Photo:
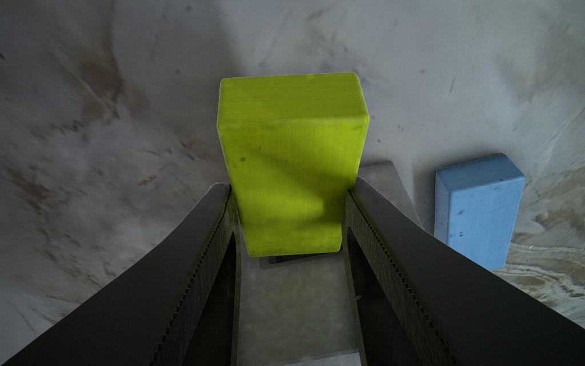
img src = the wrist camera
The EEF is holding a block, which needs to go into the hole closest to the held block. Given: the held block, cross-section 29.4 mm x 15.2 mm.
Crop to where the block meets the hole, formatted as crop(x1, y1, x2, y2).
crop(100, 20, 400, 320)
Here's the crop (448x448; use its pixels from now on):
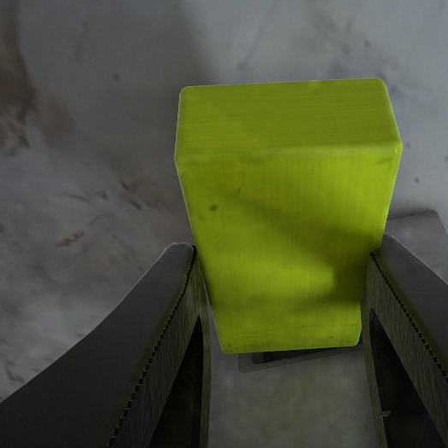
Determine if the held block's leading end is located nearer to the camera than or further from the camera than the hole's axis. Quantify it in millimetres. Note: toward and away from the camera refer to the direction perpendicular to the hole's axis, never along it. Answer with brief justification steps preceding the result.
Leading end at [288, 320], hole at [314, 325]
Gap along the axis ≈ 6.5 mm
Pushed straight in, it lands at [294, 338]
Its miss has a component of 7.0 px nearer to the camera
Scale that way ≈ 3.31 px/mm
Offset = 7.0 / 3.31 = 2.1 mm
Answer: nearer, 2.1 mm
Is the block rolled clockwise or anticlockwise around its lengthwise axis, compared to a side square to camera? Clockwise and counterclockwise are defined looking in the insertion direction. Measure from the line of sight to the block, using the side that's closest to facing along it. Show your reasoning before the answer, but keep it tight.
Across its leading end, its midline runs from [221, 324] to [354, 316]
Square to the camera, that would run from [221, 321] to [354, 319]
So it's rolled about 3° anticlockwise
Answer: anticlockwise
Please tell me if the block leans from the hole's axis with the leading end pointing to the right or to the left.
left
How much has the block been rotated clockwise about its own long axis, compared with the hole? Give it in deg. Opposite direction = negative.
2
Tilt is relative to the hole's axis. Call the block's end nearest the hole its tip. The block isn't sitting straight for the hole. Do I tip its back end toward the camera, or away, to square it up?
Away
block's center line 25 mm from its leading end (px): [287, 255]
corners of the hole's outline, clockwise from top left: [251, 312], [371, 287], [385, 338], [251, 365]
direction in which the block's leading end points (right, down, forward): [0.01, 0.59, 0.81]
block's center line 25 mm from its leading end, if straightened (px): [258, 236]
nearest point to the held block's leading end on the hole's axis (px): [308, 306]
